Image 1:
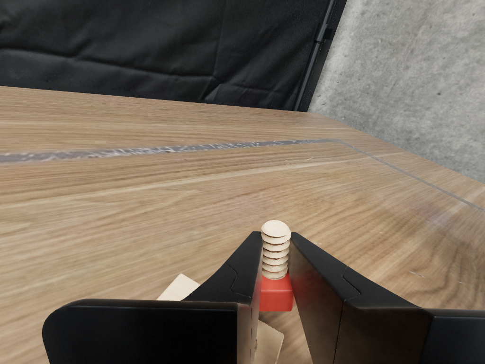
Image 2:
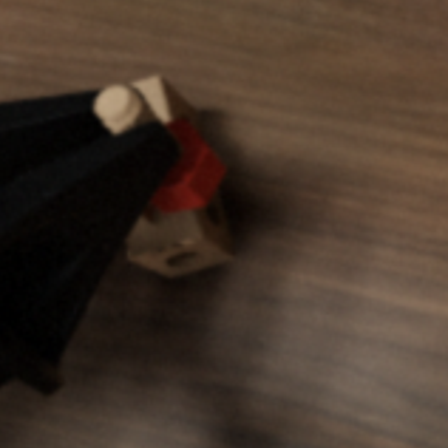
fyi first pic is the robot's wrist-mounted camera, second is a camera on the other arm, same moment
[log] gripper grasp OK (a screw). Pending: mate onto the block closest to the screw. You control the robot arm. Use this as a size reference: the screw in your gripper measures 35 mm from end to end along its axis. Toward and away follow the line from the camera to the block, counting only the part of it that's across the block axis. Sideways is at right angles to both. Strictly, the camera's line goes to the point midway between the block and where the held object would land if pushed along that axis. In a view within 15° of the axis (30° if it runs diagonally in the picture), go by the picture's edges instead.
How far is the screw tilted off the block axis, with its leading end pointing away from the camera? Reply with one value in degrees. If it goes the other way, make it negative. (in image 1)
-1.4
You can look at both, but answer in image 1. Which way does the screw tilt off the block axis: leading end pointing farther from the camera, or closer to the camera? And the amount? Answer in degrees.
1.4° closer
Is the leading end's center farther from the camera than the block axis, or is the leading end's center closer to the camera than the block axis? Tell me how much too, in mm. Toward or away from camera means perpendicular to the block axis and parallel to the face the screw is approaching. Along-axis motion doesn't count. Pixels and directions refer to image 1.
17.9 mm farther
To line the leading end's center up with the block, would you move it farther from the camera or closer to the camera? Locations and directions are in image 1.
closer
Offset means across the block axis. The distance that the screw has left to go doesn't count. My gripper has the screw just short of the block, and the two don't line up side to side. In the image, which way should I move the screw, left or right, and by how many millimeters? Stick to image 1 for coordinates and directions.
Left, 17.6 mm
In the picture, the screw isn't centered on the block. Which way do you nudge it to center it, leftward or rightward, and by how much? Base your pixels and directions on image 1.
Leftward, 17.6 mm
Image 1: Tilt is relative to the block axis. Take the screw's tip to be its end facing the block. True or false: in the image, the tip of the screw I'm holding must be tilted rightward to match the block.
False
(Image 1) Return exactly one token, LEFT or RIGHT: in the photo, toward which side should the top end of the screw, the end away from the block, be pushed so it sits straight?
RIGHT
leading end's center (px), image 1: (272,289)
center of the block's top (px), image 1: (216,324)
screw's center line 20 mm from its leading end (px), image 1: (274,255)
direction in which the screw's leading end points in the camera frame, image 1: [0.00, 0.92, 0.40]
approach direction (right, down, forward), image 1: [-0.23, 0.85, 0.48]
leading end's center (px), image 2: (186,178)
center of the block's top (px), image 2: (143,166)
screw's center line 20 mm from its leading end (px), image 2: (147,137)
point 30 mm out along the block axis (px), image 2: (86,127)
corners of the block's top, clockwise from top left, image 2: (85,96), (159,73), (203,238), (128,261)
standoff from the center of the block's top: 15.3 mm
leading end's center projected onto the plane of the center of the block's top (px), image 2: (209,195)
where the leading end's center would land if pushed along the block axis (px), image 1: (263,308)
